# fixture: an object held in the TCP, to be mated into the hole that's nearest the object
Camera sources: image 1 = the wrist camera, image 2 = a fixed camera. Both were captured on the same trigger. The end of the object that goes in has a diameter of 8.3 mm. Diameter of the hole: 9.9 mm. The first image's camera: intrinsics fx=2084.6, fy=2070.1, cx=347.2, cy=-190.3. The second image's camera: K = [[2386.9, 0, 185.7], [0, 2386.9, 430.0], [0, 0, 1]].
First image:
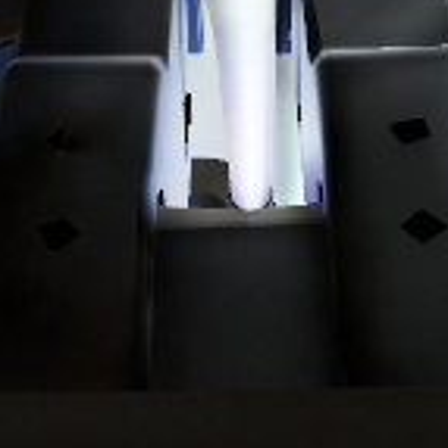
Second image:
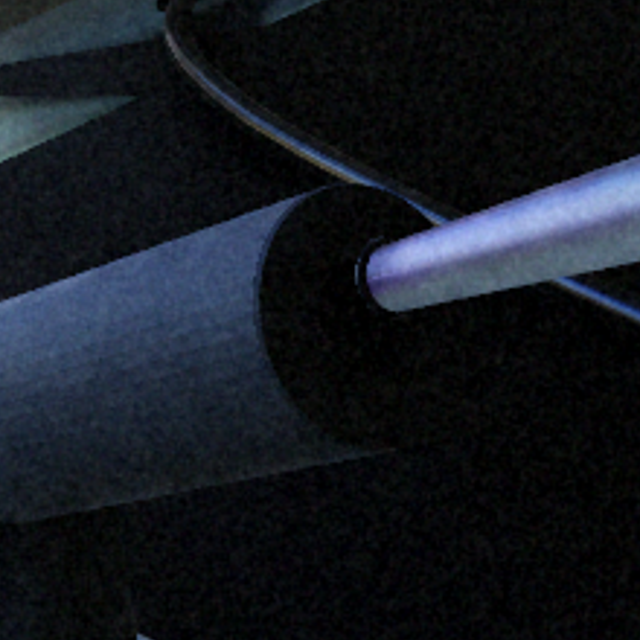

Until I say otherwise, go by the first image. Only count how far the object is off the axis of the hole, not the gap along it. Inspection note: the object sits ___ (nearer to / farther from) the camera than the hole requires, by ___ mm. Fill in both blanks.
Nearer to, 3.3 mm
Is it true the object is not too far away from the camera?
Yes
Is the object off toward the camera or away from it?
toward
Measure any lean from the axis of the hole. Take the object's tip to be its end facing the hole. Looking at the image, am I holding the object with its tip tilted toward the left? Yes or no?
No
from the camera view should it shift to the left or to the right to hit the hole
to the left
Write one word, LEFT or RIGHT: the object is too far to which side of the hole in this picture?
RIGHT
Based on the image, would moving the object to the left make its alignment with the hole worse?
No
